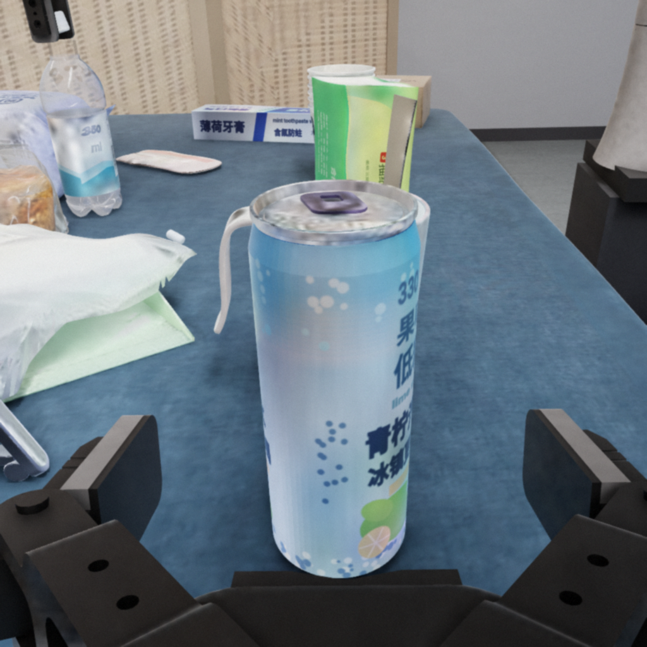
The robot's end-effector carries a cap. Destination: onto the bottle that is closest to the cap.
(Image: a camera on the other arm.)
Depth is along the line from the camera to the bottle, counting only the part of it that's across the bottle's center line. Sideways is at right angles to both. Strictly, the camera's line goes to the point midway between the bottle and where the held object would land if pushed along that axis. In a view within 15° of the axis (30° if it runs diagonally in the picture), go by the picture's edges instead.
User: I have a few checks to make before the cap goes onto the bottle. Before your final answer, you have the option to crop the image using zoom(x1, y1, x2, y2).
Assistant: zoom(10, 0, 110, 100)
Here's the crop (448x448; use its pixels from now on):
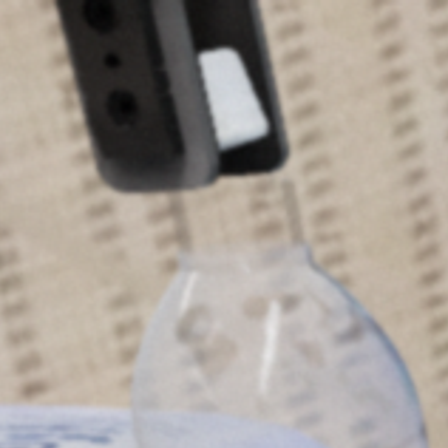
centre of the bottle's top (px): (230, 182)
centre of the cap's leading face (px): (196, 155)
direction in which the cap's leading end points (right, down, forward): [0.26, 0.84, 0.47]
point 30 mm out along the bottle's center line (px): (196, 17)
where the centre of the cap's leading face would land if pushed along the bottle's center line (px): (202, 187)
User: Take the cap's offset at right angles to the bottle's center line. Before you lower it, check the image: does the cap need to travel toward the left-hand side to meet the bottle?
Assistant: No
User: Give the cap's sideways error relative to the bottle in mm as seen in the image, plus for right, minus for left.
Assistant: -5.4 mm
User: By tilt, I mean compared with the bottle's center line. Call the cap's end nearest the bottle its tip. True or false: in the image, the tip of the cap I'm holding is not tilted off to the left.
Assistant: True
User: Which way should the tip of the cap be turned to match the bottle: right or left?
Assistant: Left
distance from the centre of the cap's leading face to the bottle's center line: 12.6 mm
